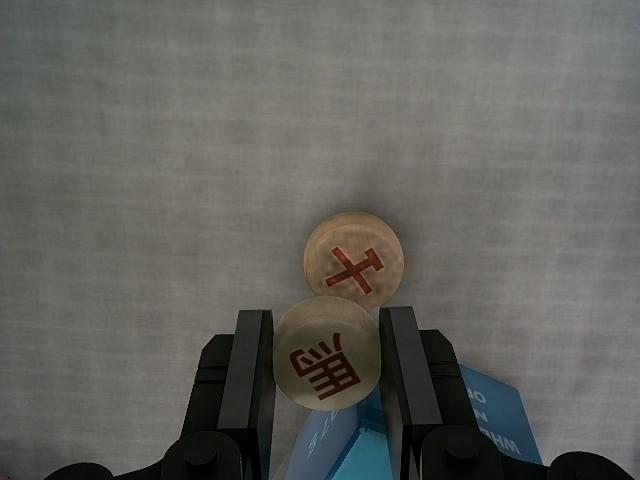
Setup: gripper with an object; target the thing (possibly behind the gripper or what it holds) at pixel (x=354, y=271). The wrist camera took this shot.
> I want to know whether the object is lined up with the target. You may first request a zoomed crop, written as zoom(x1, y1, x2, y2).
zoom(200, 190, 490, 480)
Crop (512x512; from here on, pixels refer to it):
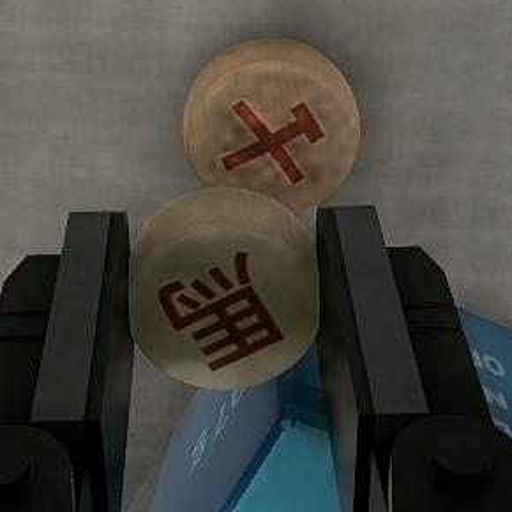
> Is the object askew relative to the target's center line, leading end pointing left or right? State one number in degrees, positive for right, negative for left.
0
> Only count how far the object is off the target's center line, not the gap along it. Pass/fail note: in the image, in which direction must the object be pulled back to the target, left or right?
Right
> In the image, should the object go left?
No
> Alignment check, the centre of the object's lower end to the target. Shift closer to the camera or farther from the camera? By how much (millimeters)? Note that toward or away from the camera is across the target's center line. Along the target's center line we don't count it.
Closer, 9.6 mm
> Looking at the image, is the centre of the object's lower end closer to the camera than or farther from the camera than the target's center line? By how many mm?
Farther, 9.6 mm
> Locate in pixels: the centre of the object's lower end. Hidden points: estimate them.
[223, 266]
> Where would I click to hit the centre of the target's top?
[272, 143]
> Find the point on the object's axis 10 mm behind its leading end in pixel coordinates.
[224, 310]
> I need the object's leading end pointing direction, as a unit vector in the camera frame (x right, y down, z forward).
[-0.01, -0.39, 0.92]
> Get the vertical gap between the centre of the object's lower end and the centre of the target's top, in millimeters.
15.8 mm
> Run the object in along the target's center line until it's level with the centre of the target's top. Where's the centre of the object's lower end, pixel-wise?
[221, 207]
